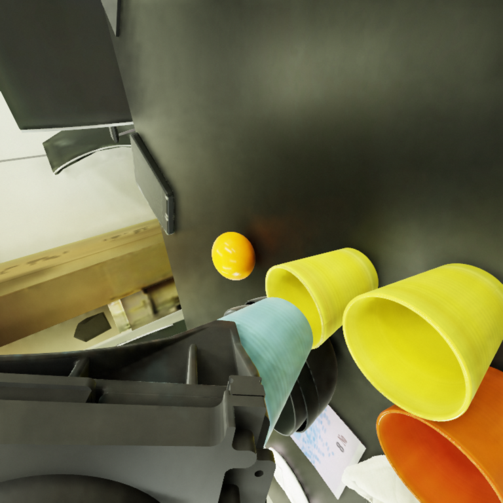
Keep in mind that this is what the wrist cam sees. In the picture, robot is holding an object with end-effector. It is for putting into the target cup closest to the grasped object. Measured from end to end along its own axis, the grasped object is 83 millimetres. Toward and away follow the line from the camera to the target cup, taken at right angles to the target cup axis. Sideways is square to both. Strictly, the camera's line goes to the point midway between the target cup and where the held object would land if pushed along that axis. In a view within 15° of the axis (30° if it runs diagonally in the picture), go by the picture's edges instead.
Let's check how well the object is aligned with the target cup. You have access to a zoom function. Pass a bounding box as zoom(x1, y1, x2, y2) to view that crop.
zoom(190, 180, 410, 400)
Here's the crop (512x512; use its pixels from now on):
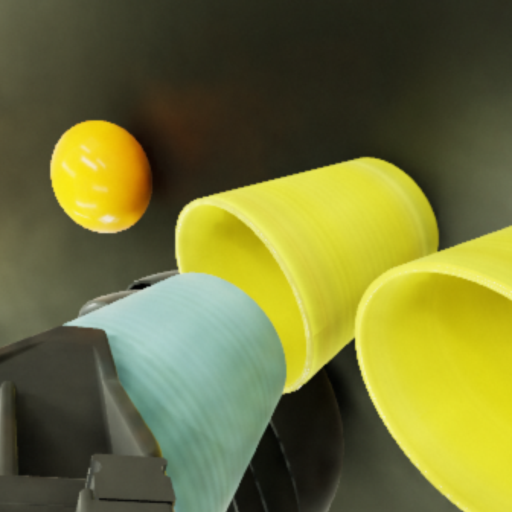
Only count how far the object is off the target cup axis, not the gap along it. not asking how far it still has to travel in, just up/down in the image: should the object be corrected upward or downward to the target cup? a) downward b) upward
b
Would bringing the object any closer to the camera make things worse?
Yes
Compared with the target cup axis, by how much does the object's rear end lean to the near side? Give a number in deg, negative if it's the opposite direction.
22
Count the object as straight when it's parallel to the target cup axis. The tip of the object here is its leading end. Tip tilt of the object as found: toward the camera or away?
As found, the tip is tilted 22° away from the camera.
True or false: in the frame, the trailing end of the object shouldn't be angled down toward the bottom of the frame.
True
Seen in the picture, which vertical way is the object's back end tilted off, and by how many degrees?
Down, 9°
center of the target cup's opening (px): (235, 296)
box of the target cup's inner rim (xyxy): [178, 205, 306, 386]
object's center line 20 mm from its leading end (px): (183, 374)
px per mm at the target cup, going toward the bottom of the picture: 2.7
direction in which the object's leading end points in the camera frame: [0.58, -0.28, 0.77]
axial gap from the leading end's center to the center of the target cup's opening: 21.9 mm
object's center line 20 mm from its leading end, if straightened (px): (166, 371)
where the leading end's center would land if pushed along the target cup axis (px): (262, 317)
